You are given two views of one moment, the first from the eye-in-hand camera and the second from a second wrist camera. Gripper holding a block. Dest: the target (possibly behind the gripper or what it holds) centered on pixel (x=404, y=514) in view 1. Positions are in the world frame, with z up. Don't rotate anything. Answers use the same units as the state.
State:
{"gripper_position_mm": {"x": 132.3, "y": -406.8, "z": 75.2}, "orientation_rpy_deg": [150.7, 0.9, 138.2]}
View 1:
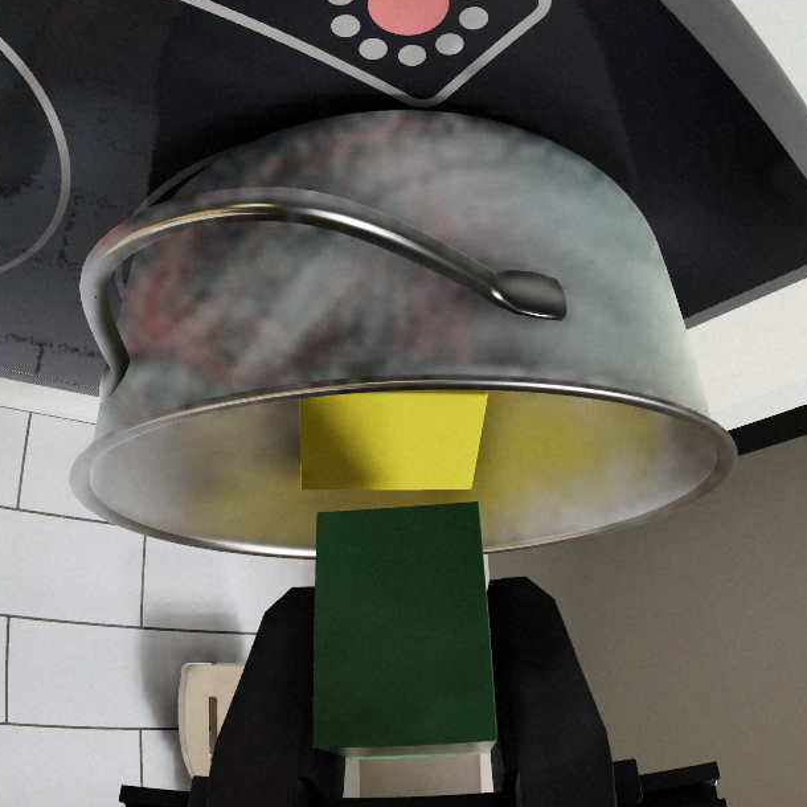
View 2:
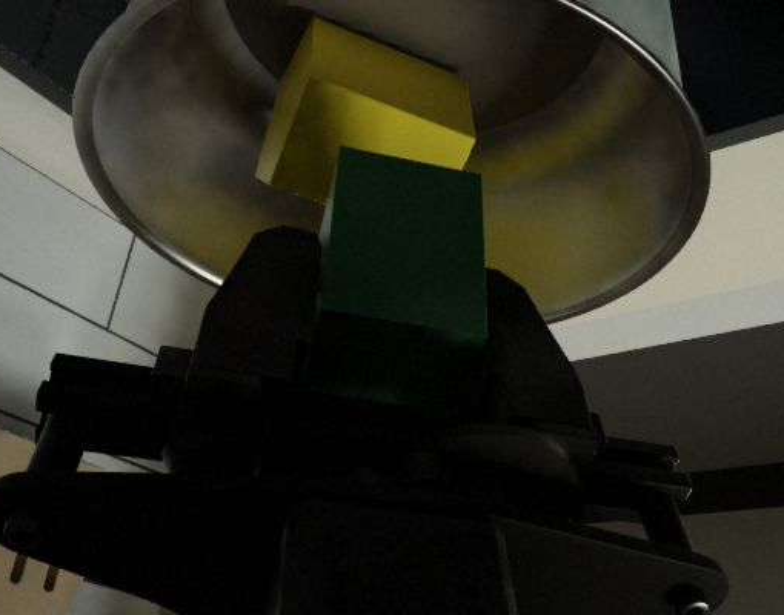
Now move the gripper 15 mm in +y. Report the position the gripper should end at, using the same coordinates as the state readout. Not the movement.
{"x": 132.3, "y": -391.8, "z": 75.2}

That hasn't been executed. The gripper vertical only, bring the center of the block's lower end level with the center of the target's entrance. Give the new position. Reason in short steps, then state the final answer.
Now at {"x": 132.3, "y": -406.8, "z": 75.2}
Move by {"x": 0.0, "y": 0.0, "z": -6.6}
x: 132.3 + 0.0 = 132.3
y: -406.8 + 0.0 = -406.8
z: 75.2 - 6.6 = 68.6
Answer: {"x": 132.3, "y": -406.8, "z": 68.6}
